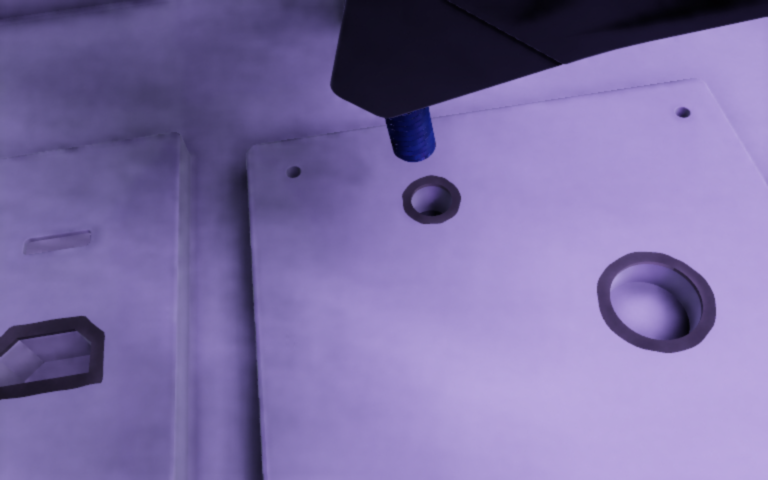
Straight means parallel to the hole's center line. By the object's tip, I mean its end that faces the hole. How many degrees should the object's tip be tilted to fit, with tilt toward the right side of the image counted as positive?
-8°
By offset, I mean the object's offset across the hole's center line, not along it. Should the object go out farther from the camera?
Yes
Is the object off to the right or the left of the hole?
It's off to the left.
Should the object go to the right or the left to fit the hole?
It should go to the right.
